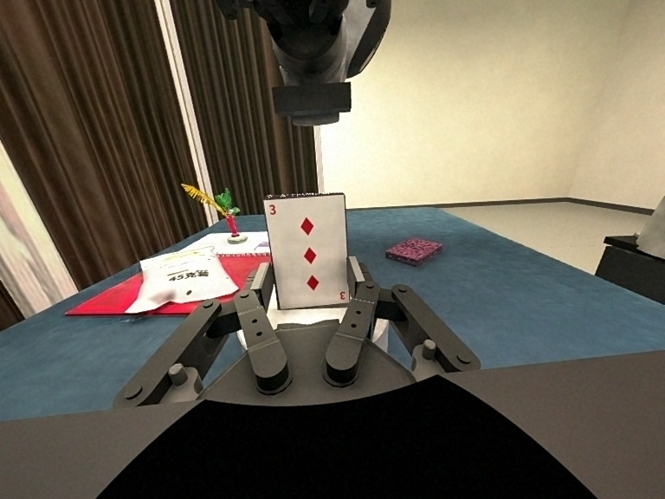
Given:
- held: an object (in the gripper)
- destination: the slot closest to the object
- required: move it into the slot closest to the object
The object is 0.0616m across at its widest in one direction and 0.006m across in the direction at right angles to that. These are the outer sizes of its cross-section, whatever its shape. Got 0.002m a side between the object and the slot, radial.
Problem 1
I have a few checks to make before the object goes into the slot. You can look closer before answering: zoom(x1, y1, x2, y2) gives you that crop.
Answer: zoom(230, 180, 410, 360)
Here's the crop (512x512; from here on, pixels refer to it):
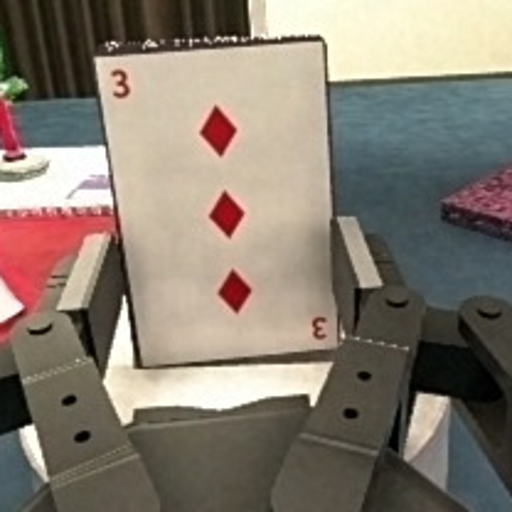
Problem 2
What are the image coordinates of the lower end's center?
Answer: (238, 354)
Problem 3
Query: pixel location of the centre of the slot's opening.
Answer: (238, 355)
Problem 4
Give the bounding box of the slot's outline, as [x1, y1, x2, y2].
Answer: [132, 342, 349, 369]
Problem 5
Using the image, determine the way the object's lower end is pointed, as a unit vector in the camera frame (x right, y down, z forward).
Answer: [0.05, 0.95, 0.29]
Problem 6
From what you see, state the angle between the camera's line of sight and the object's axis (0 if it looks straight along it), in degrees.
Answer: 59 deg
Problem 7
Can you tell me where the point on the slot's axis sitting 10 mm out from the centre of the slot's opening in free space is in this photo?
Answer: (235, 326)
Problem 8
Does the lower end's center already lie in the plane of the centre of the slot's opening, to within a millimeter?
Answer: Yes
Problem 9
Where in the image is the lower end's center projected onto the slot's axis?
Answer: (238, 354)
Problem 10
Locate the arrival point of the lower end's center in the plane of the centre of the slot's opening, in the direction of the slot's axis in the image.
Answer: (238, 356)
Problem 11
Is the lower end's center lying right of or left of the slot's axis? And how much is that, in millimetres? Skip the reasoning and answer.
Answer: Right, 0.2 mm
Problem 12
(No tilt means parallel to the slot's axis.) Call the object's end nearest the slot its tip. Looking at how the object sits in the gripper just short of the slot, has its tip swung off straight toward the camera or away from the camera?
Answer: Its tip has swung 4° toward the camera.
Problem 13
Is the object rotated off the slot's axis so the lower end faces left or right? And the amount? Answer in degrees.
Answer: Left, 1 deg
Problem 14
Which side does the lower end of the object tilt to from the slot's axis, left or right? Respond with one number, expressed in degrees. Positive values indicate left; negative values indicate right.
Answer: 1
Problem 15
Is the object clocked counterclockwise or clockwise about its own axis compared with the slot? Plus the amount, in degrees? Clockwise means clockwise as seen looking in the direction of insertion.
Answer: Counterclockwise, 5 deg
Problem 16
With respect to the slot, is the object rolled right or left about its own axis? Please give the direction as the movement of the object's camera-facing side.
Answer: Right
